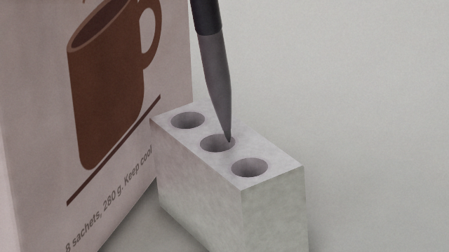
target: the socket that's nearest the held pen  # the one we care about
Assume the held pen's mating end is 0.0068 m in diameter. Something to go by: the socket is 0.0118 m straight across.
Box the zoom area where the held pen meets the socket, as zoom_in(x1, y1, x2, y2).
zoom_in(160, 40, 290, 170)
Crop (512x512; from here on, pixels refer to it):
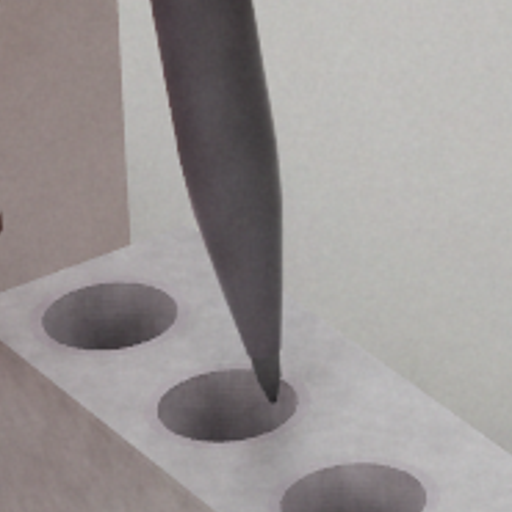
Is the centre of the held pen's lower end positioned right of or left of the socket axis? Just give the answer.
right
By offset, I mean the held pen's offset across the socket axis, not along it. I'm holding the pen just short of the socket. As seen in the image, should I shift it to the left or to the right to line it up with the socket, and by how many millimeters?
To the left, 3.8 mm
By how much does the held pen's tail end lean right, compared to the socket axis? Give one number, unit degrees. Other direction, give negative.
-4.1
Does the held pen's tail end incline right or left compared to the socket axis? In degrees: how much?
left, 4.1°
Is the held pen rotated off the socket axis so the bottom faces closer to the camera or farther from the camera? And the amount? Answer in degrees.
closer, 2.1°
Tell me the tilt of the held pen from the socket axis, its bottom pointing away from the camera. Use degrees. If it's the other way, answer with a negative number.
-2.1
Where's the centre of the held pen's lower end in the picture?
(273,401)
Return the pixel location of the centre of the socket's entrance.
(227,405)
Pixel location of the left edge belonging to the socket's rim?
(156,411)
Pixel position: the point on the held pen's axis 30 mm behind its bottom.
(218,83)
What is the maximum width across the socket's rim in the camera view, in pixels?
141 px
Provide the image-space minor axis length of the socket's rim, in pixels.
72 px
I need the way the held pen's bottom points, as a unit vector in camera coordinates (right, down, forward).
[0.15, 0.87, 0.47]
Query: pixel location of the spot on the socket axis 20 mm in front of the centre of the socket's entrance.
(207,197)
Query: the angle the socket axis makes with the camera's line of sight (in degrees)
59.2°
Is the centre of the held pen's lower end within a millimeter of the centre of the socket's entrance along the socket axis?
yes
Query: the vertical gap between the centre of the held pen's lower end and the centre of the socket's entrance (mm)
0.0 mm
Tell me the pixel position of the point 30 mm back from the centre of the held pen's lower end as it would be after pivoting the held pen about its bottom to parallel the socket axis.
(244,85)
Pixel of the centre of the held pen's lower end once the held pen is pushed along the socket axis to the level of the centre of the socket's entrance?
(273,401)
